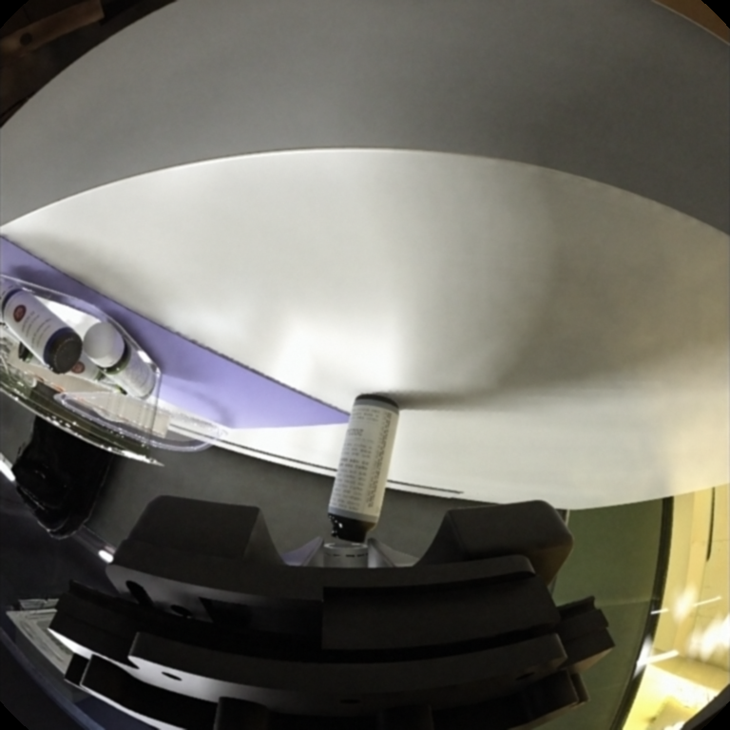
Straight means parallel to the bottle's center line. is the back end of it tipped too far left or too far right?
right
